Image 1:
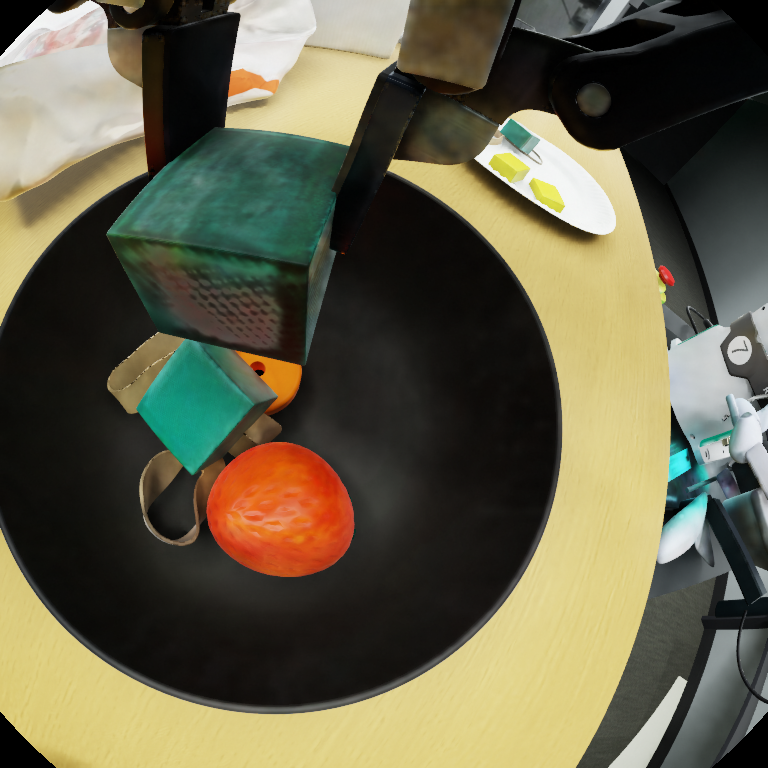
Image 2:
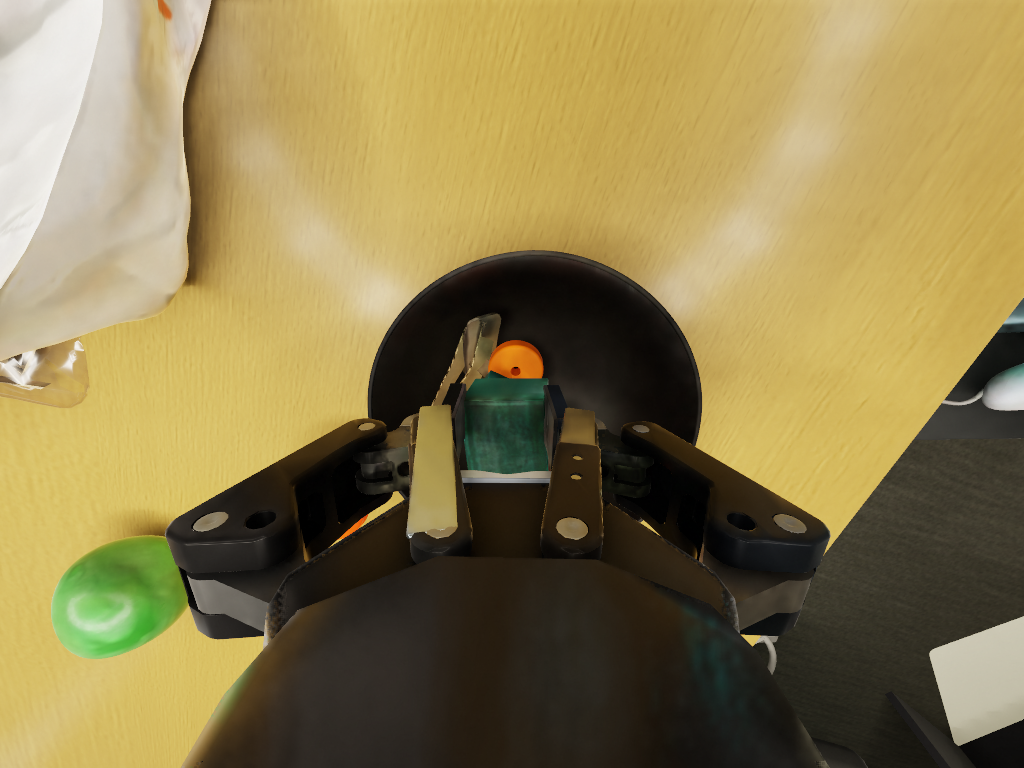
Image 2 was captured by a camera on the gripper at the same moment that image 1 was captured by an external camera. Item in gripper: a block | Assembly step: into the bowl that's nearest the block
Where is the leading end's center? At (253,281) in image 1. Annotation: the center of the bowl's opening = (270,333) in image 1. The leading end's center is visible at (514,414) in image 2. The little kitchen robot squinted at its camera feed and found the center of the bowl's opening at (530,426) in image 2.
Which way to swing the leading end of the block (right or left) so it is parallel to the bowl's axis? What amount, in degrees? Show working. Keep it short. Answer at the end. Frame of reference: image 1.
Leading end at (253,281)
20 mm back along its center line: (248,216)
If it were straight, that would be at (252,219)
The difference has a component of 4.3 px left
At about 5.04 px/mm, that's 4.3 / 5.04 = 0.9 mm
Its back end leans asin(0.9 / 20) = 3° that way, so its leading end points right
So: Left, 3°
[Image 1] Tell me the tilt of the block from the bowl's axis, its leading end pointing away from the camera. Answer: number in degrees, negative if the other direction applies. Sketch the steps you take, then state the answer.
Leading end at (253,281)
20 mm back along its center line: (248,216)
If it were straight, that would be at (252,219)
The difference has a component of 3.1 px away from the camera
At about 3.29 px/mm, that's 3.1 / 3.29 = 0.9 mm
Its back end leans asin(0.9 / 20) = 3° that way, so its leading end points towards the camera
So: -3
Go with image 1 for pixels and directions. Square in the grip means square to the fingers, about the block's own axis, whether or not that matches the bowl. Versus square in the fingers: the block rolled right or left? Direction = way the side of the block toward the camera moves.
Right
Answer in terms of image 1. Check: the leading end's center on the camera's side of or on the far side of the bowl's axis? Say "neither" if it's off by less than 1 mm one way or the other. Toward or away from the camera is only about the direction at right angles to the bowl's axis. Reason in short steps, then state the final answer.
Image 1: leading end at (253,281), bowl at (270,333)
Image 2: leading end at (514,414), bowl at (530,426)
Let g be the gap along the axis, d the offset away from image 1's camera, and s the offset to the right in image 1
s ≈ -3.9 mm
In image 1 it looks 12.5 mm out along the axis: 0.5 g + 0.86 d + 0.04 s = 12.5
In image 2 it looks -6.0 mm out along the axis: 0.47 g - 0.82 d - 0.33 s = -6.0
Solving: g = 5.0 mm, d = 11.8 mm
So: Far side
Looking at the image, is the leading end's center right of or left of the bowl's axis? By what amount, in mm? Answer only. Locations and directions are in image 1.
Left, 3.9 mm
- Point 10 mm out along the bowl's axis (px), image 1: (270,309)
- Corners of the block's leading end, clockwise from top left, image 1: (219,221), (340,243), (305,367), (155,334)
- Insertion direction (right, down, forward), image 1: [-0.29, 0.37, 0.88]
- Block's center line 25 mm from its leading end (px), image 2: (508,438)
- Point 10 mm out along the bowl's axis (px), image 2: (530,436)
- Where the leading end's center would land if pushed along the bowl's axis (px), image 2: (514,409)
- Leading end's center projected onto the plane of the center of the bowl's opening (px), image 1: (253,293)
